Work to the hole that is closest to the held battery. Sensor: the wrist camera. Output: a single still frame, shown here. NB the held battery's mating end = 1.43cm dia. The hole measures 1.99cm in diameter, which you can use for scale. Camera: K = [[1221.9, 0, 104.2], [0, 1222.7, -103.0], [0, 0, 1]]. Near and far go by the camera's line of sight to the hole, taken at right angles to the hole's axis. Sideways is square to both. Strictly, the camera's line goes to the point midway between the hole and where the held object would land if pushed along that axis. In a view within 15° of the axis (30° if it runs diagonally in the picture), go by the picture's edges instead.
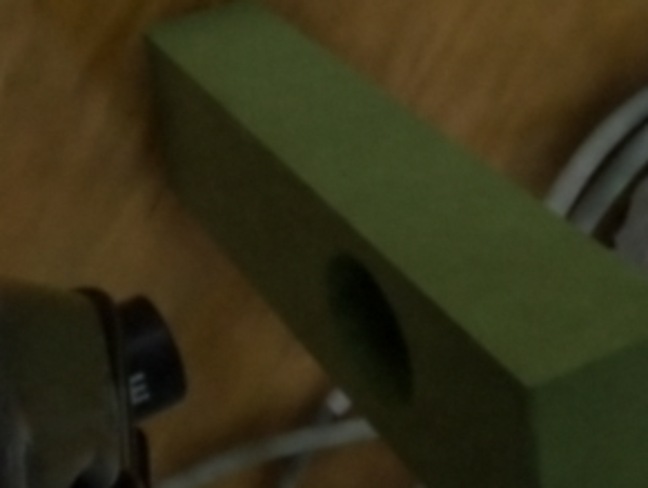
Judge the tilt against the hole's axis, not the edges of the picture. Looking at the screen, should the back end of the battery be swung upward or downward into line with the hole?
upward

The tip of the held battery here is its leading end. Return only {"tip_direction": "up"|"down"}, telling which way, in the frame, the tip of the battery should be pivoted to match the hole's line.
{"tip_direction": "down"}

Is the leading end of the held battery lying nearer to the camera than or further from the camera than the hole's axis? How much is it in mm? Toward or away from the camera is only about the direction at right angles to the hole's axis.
further, 7.8 mm

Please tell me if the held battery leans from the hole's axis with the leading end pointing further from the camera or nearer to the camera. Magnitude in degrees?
further, 1.7°

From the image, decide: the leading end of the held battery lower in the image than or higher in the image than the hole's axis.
higher

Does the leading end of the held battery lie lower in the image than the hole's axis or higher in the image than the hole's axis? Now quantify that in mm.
higher, 7.1 mm
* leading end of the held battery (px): (162, 346)
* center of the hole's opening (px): (367, 329)
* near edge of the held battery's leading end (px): (176, 339)
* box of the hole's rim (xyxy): [326, 251, 413, 411]
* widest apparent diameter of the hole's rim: 172 px
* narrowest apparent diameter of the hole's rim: 58 px
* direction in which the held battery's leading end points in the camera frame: [0.90, -0.29, 0.33]
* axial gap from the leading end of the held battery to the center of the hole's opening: 23.5 mm
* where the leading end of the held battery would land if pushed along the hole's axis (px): (324, 283)
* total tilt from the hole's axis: 3.8°
